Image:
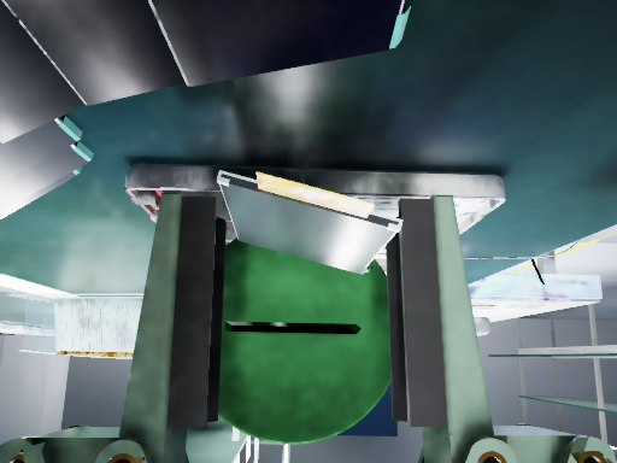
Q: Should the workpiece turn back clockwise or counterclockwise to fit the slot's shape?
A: counterclockwise
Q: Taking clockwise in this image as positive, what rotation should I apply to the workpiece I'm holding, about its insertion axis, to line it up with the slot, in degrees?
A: -14°
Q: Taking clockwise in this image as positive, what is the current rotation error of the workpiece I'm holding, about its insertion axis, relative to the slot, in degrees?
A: +14°
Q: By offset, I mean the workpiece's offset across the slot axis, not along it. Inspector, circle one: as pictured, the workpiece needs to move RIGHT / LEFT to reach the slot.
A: Left
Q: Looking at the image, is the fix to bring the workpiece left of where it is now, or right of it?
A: The fix is to bring it left.
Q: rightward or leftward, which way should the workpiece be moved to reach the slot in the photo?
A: leftward
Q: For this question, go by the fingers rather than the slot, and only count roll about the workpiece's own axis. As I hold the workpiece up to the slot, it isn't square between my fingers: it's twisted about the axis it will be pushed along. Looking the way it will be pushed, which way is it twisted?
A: Clockwise
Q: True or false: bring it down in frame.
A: True
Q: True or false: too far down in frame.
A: False
